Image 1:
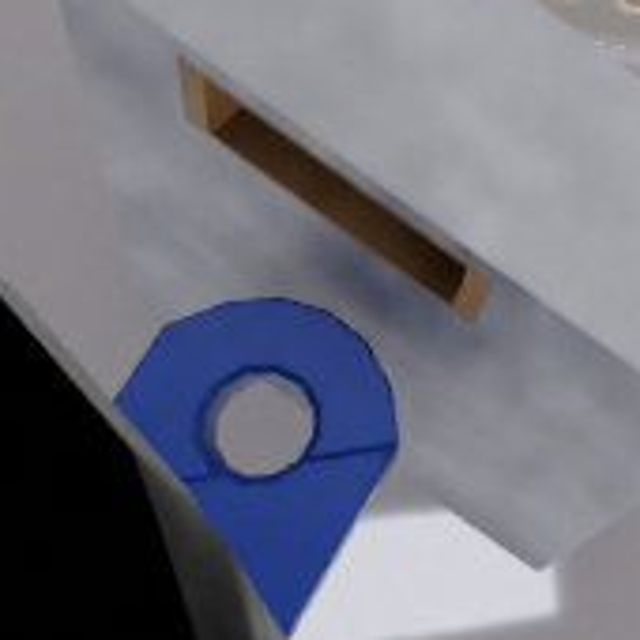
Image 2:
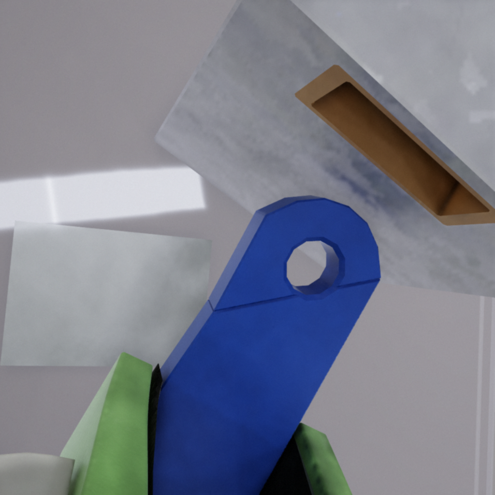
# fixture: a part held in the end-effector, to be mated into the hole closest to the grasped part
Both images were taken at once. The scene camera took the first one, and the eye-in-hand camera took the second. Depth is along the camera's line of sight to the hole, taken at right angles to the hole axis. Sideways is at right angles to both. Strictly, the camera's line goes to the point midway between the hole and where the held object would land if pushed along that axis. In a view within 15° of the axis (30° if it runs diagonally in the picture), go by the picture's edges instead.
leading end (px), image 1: [336, 319]
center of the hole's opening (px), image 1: [333, 197]
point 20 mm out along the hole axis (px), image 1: [162, 374]
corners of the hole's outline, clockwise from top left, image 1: [203, 77], [468, 267], [452, 306], [207, 131]
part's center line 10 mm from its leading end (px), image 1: [275, 408]
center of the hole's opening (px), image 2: [399, 157]
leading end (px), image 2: [342, 205]
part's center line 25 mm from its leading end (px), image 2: [269, 327]
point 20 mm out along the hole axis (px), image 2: [325, 279]
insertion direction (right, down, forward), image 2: [0.53, -0.83, 0.18]
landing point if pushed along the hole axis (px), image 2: [351, 189]
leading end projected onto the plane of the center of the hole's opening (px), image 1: [359, 294]
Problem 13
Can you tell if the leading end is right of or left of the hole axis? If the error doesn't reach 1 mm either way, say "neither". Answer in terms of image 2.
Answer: left
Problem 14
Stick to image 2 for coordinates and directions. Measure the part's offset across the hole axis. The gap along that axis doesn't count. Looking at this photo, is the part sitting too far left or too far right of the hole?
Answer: It's sitting too far left.
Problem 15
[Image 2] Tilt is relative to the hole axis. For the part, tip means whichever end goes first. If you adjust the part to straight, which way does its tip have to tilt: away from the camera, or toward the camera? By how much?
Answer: Away from the camera, 13 degrees
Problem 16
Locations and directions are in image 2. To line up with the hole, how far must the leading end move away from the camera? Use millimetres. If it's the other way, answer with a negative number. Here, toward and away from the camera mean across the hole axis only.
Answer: -17.8
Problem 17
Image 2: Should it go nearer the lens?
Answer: Yes
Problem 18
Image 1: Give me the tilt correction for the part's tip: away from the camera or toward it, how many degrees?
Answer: Away from the camera, 11°
